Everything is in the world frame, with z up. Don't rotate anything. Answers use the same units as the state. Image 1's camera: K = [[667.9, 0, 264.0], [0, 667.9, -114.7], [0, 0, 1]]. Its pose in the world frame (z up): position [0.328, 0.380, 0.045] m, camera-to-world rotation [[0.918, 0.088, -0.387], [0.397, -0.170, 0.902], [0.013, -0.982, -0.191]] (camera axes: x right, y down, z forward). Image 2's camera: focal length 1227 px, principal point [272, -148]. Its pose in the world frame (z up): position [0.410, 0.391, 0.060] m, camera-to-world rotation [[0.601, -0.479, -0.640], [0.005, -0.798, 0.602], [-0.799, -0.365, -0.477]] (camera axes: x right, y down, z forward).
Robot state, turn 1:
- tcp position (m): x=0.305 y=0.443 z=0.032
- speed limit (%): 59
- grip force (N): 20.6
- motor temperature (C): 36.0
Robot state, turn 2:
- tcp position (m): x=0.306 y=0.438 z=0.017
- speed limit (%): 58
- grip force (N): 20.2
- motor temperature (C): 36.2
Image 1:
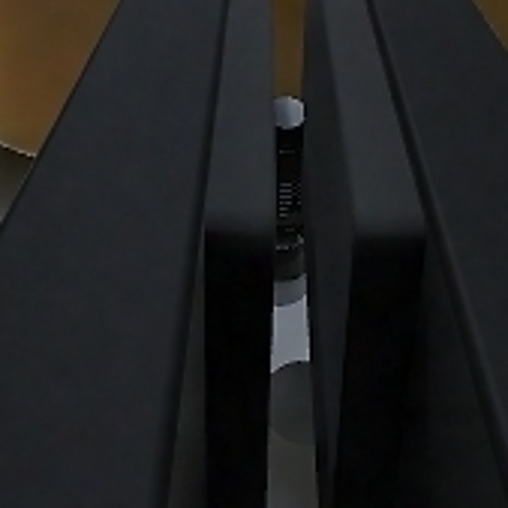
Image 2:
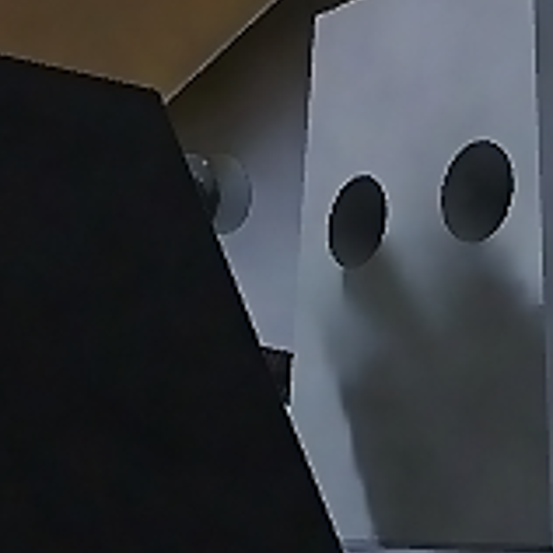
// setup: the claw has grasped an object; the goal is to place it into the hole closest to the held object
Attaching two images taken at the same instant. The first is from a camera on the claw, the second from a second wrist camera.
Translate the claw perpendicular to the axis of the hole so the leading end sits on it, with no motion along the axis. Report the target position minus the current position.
x=0.004 y=-0.001 z=0.000
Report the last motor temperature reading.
36.2 C
